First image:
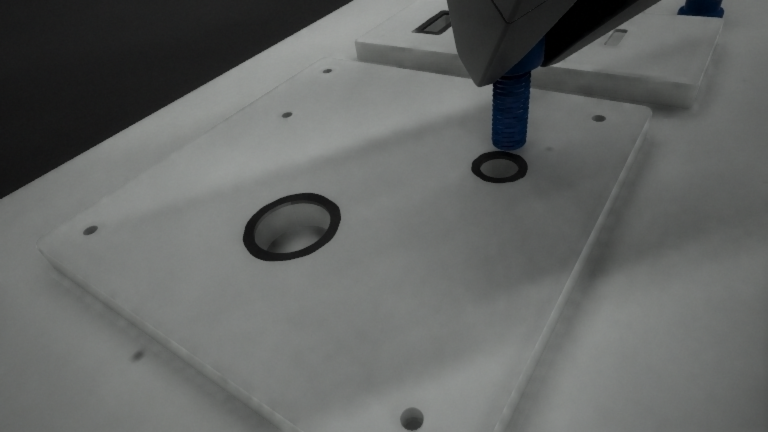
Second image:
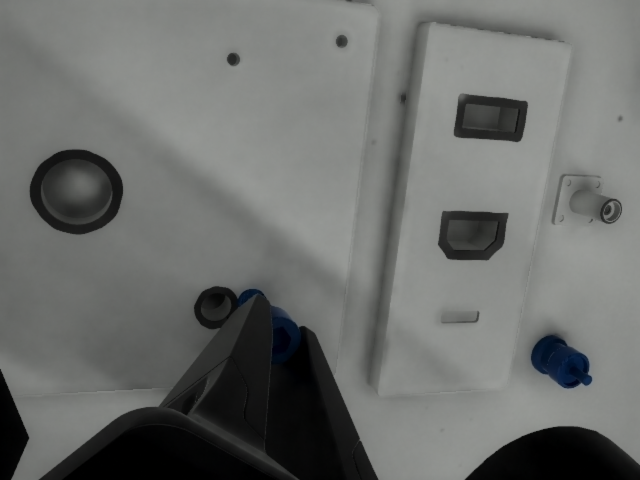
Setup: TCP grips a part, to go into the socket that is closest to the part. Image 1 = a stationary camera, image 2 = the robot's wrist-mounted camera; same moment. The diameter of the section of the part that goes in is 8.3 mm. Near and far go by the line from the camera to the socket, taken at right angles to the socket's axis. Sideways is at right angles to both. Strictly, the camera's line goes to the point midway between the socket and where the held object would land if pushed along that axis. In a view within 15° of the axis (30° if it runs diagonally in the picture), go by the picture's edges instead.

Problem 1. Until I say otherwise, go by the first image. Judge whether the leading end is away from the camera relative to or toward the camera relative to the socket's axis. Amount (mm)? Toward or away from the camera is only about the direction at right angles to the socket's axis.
9.9 mm away
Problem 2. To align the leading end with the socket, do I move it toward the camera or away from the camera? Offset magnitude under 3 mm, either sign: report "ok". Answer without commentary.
Toward
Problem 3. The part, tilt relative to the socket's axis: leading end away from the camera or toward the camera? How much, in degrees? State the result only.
0°
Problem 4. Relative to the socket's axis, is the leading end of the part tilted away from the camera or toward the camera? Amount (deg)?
0°
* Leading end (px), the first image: (508, 141)
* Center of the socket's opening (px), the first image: (499, 166)
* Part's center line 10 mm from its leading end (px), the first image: (510, 104)
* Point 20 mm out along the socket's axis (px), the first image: (501, 86)
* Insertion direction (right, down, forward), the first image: [0.14, 0.75, 0.65]
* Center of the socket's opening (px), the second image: (216, 307)
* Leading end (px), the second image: (251, 301)
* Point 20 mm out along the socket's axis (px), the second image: (230, 335)
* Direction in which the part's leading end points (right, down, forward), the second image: [-0.32, -0.26, 0.91]
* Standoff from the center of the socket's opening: 0.5 mm
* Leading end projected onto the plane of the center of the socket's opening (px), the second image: (251, 300)
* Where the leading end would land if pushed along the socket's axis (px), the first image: (508, 143)
